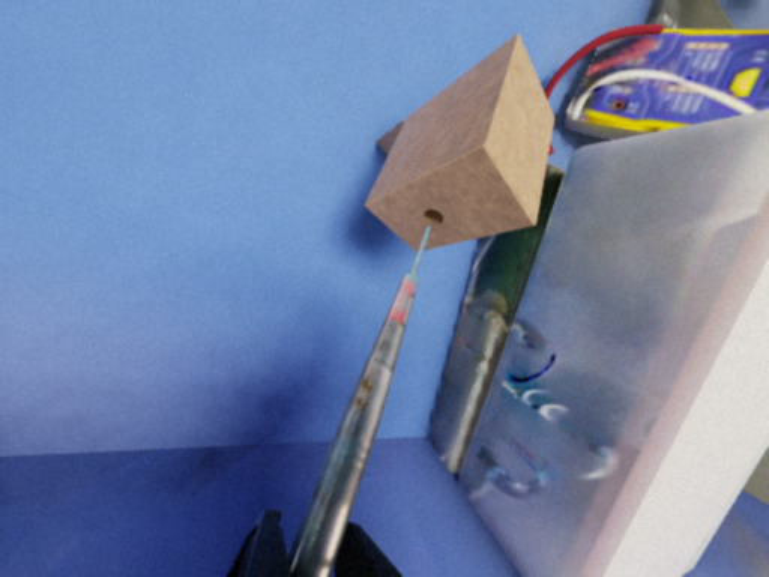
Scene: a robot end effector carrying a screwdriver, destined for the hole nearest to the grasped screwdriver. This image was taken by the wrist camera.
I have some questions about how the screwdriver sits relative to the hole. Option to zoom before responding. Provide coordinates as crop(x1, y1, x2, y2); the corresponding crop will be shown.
crop(340, 150, 500, 310)
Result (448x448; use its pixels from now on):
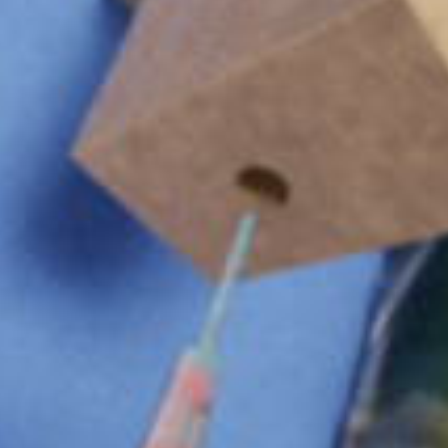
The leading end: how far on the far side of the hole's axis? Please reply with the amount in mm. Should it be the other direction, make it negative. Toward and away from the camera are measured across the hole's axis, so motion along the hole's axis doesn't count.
-2.8
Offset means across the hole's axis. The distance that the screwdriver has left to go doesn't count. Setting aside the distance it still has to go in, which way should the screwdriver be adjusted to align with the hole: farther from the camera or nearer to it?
Farther
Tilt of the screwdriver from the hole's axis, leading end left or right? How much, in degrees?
0°
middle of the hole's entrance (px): (262, 186)
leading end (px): (250, 217)
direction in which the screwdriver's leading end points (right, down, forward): [0.34, -0.86, 0.37]
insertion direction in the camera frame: [0.34, -0.87, 0.36]
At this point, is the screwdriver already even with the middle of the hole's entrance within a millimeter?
no
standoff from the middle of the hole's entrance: 6.8 mm
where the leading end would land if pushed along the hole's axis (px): (266, 171)
